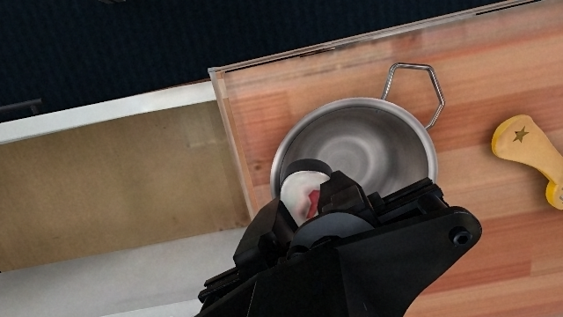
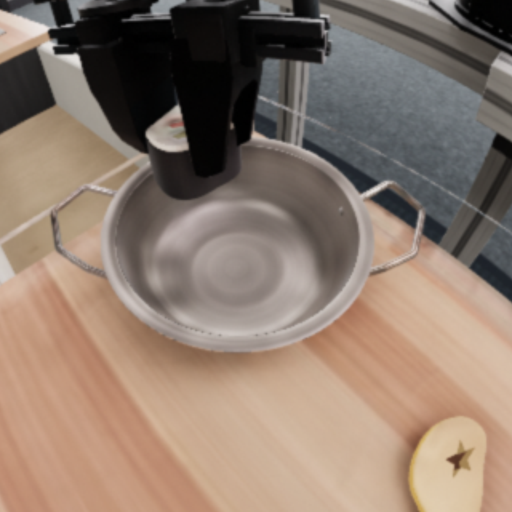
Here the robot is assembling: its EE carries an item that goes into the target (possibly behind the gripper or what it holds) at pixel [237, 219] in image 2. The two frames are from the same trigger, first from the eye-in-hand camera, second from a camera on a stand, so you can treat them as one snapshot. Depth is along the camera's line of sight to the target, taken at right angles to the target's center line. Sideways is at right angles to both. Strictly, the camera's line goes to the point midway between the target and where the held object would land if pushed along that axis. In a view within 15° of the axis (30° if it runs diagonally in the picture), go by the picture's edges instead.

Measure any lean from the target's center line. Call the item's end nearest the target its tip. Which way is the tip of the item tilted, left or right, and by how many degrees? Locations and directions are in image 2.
Right, 2 degrees
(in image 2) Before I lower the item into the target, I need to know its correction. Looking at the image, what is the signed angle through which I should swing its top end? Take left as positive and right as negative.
-2°
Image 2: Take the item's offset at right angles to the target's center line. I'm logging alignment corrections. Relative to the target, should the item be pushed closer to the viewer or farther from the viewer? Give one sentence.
It should be pushed closer to the viewer.
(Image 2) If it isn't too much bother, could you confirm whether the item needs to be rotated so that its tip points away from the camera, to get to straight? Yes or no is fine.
Yes
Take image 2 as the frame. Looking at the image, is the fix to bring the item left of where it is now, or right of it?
The fix is to bring it right.
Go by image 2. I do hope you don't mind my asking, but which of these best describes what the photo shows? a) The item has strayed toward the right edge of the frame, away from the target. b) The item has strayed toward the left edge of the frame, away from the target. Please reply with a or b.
b
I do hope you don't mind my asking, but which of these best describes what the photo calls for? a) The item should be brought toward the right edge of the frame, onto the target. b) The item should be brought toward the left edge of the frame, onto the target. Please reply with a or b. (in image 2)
a
